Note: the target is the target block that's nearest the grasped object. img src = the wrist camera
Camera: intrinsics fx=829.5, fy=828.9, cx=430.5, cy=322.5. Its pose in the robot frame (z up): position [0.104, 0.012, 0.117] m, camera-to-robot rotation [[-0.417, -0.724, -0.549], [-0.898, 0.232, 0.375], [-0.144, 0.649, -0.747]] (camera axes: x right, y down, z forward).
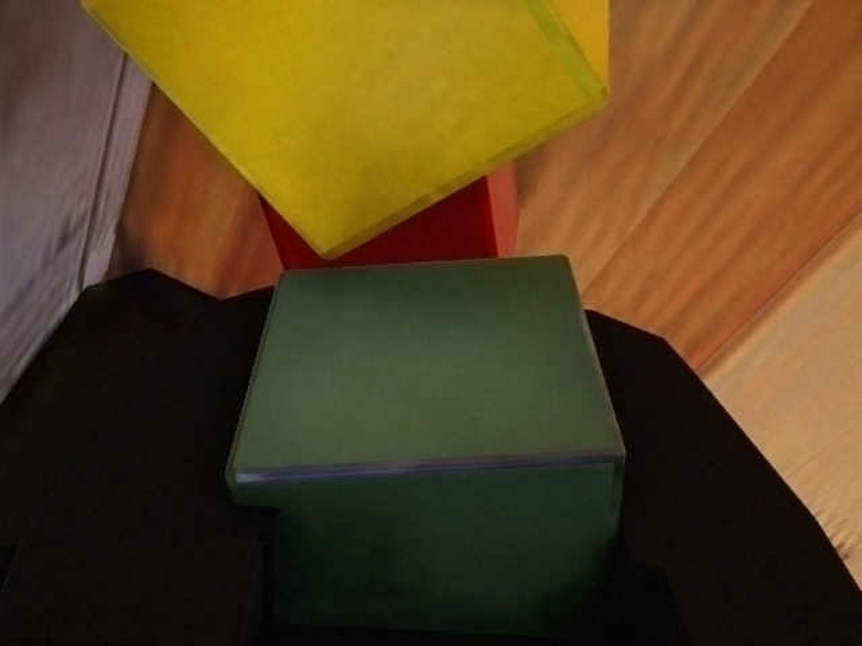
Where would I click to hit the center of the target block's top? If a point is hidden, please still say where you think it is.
[382, 253]
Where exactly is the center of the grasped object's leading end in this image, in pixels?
[432, 373]
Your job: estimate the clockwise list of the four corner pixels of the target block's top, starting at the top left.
[242, 164], [480, 145], [507, 333], [304, 340]
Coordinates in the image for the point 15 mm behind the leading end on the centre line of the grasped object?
[433, 472]
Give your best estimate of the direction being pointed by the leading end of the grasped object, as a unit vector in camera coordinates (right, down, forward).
[-0.01, -0.58, 0.81]
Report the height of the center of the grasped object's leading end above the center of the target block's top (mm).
23
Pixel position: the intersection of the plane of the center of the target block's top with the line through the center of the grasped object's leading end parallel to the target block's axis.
[457, 252]
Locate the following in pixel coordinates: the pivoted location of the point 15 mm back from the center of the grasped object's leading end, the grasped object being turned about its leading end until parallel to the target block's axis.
[409, 481]
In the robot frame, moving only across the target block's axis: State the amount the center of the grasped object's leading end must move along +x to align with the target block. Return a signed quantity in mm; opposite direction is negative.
3
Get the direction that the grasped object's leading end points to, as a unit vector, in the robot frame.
[-0.02, 0.18, -0.98]
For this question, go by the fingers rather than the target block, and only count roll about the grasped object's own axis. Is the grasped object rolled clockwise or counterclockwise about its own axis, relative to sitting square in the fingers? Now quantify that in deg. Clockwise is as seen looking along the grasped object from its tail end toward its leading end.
10° counterclockwise
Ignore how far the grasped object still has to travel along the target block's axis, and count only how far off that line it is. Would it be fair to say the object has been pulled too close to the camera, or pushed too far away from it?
pulled
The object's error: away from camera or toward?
Toward the camera.
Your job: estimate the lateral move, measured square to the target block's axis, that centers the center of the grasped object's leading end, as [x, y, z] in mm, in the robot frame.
[3.1, 9.5, 0.0]
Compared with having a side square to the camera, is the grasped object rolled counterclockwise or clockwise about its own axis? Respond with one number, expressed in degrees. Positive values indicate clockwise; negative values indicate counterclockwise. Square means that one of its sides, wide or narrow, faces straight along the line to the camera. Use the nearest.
-3
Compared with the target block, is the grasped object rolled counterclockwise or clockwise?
Clockwise
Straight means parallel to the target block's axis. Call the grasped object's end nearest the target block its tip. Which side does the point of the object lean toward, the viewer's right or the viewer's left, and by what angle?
The viewer's left, 7°
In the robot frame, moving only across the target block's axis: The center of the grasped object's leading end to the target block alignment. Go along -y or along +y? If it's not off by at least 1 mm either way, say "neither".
+y
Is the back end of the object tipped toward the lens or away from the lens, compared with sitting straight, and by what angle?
Toward the lens, 7°
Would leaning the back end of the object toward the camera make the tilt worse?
Yes
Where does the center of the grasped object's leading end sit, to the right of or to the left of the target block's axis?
Right
